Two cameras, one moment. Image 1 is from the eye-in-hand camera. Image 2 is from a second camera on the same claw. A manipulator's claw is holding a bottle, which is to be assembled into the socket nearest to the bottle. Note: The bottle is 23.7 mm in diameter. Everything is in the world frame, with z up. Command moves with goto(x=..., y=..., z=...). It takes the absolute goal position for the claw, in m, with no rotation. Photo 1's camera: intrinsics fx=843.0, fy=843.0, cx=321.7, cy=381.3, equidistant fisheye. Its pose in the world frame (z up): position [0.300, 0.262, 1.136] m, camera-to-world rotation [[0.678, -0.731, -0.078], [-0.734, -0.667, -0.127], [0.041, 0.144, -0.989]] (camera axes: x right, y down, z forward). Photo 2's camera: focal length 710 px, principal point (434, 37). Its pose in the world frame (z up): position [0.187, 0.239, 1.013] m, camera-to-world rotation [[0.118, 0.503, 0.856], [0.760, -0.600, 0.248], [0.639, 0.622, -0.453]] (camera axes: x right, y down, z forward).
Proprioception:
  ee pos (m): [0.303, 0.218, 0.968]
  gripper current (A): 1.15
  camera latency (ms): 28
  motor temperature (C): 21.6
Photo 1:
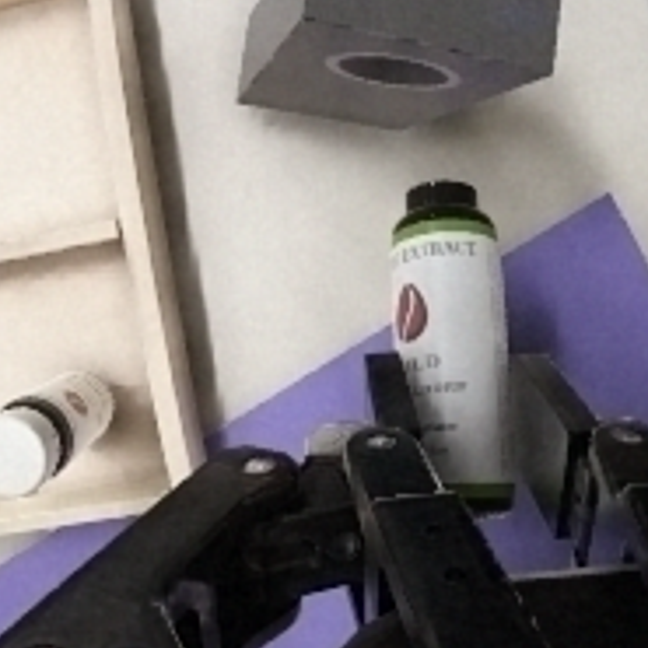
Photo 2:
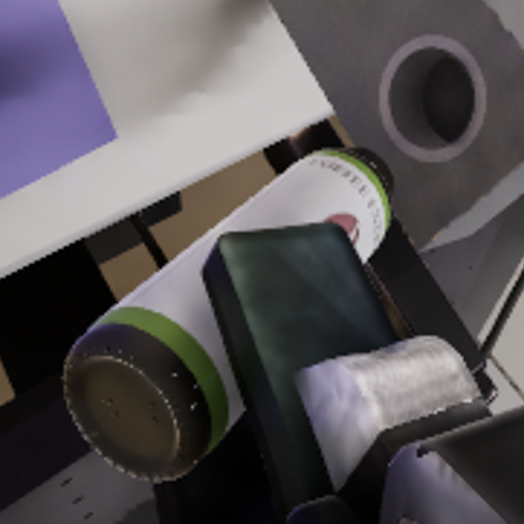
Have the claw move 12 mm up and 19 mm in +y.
goto(x=0.303, y=0.237, z=0.980)
